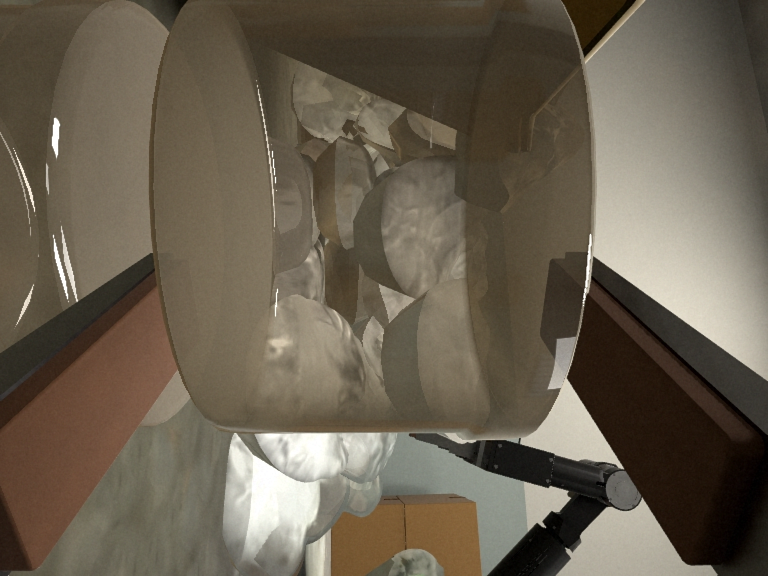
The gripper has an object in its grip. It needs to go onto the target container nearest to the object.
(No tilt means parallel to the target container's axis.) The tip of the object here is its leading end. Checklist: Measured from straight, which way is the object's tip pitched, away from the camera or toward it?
The tip is pitched 2° away from the camera.
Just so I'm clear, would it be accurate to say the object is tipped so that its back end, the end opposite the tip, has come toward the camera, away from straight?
Yes
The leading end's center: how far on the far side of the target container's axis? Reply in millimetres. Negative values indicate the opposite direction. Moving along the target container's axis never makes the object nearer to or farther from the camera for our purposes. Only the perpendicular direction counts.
-10
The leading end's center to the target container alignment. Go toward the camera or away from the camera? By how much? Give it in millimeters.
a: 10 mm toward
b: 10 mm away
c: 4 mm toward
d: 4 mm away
b
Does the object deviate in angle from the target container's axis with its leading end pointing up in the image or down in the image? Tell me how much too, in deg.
0°
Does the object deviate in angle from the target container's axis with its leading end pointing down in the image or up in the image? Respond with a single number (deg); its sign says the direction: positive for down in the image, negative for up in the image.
0
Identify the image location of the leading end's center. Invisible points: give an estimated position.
(234, 224)
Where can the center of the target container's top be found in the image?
(173, 224)
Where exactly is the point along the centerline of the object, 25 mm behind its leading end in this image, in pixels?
(346, 223)
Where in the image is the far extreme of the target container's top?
(224, 224)
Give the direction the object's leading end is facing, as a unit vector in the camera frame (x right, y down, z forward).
[-1.00, 0.01, -0.03]
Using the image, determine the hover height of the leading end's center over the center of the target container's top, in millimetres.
17 mm
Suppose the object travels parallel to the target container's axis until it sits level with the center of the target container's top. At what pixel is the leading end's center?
(157, 224)
